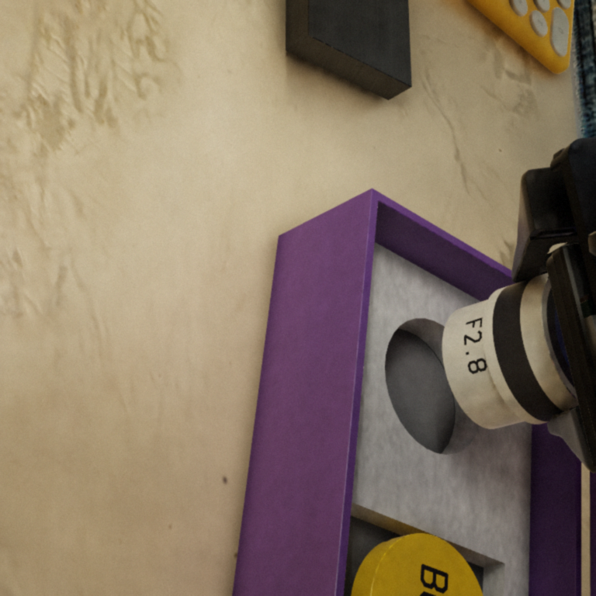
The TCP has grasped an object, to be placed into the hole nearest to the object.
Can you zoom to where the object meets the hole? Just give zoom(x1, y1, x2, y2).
zoom(266, 240, 596, 570)
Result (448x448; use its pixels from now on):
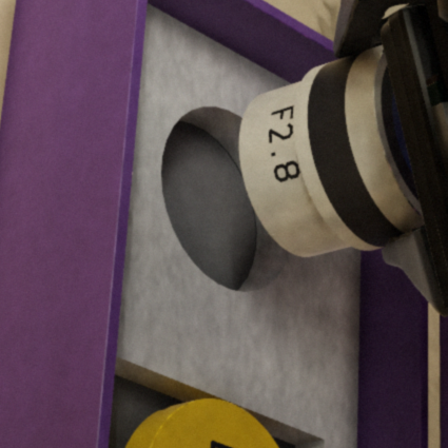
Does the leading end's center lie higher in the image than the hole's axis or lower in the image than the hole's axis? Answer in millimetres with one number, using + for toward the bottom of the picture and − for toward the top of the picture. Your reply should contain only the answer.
-1.0
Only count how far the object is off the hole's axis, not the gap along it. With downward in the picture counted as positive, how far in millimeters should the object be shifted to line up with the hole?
+1.0 mm
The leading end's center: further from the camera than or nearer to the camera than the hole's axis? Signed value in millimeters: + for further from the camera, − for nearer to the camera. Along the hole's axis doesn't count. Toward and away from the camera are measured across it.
-4.4
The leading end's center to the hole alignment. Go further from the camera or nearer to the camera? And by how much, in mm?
Further, 4.4 mm
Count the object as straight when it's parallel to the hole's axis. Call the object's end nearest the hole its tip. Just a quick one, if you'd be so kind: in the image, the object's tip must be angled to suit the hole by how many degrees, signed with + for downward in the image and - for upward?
+2°
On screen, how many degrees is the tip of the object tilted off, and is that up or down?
2°, up
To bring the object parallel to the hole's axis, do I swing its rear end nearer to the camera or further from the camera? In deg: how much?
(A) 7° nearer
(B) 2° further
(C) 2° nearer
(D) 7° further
A
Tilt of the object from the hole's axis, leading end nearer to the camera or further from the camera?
Nearer
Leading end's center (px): [288, 174]
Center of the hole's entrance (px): [229, 197]
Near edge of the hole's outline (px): [168, 218]
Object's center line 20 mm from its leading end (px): [346, 157]
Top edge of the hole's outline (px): [198, 107]
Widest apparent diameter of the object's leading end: 170 px
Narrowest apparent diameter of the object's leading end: 88 px
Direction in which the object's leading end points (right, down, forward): [-0.74, 0.27, 0.61]
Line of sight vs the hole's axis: 50°
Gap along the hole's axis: 27.4 mm
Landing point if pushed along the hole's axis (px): [219, 197]
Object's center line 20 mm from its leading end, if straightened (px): [341, 156]
